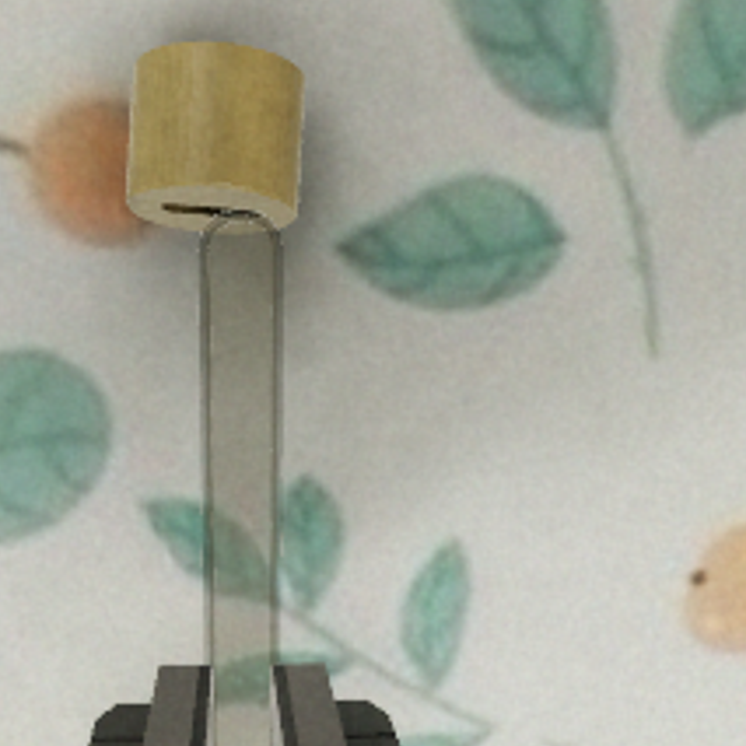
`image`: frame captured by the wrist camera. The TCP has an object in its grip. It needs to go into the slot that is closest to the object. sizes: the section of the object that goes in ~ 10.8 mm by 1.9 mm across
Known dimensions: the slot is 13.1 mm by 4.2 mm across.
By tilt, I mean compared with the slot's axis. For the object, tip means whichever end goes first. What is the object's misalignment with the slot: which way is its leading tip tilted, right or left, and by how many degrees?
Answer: Left, 4 degrees
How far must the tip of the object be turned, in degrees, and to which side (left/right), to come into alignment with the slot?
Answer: 4 degrees, right
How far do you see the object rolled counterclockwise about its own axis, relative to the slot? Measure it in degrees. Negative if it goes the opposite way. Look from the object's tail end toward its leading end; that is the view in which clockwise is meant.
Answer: 7
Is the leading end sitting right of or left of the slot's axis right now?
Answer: right
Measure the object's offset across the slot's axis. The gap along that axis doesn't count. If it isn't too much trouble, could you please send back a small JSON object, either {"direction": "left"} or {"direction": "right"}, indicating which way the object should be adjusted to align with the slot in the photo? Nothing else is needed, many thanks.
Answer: {"direction": "left"}
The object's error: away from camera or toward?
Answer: Toward the camera.
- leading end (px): (240, 209)
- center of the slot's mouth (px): (211, 211)
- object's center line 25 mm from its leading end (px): (241, 405)
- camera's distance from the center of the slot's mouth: 16.9 cm
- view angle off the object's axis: 74°
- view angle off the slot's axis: 75°
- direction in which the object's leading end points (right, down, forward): [-0.01, -1.00, 0.00]
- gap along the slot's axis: 0.0007 m
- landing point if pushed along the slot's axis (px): (240, 204)
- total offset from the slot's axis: 0.0057 m
